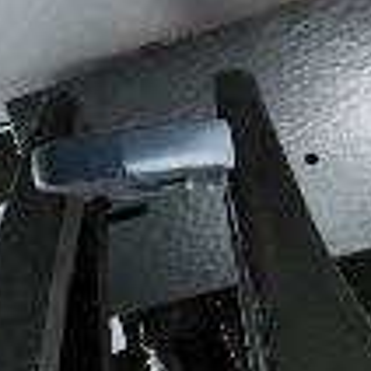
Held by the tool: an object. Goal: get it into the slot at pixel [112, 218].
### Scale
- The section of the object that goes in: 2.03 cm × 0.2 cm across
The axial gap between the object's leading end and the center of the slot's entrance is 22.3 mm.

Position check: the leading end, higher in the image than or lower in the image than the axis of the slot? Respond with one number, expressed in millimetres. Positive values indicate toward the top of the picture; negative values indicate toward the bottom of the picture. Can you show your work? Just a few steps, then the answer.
Leading end at (182, 184), slot at (112, 218)
Gap along the axis ≈ 22.3 mm
Pushed straight in, it lands at (189, 173)
Its miss has a component of 47.3 px toward the top of the picture
Scale that way ≈ 3.34 px/mm
Offset = 47.3 / 3.34 = 14.2 mm
Final answer: +14.2
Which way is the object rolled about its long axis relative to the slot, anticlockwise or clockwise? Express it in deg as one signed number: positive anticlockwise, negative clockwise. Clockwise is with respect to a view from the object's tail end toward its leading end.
-9
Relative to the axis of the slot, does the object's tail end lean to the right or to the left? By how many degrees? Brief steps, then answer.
Leading end at (182, 184)
50 mm back along its center line: (169, 177)
If it were straight, that would be at (156, 224)
The difference has a component of 11.5 px to the right
At about 5.27 px/mm, that's 11.5 / 5.27 = 2.2 mm
Its tail end leans asin(2.2 / 50) = 3° that way, so its leading end points to the left
Final answer: Right, 3°
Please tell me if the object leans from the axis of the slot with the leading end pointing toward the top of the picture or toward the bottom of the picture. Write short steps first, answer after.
Leading end at (182, 184)
50 mm back along its center line: (169, 177)
If it were straight, that would be at (156, 224)
The difference has a component of 46.3 px toward the top of the picture
At about 5.24 px/mm, that's 46.3 / 5.24 = 8.8 mm
Its tail end leans asin(8.8 / 50) = 10° that way, so its leading end points toward the bottom of the picture
Final answer: Down
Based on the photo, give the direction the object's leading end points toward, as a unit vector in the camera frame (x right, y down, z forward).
[0.15, 0.10, 0.98]
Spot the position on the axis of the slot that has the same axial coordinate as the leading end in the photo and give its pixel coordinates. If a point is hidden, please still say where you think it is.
(95, 234)
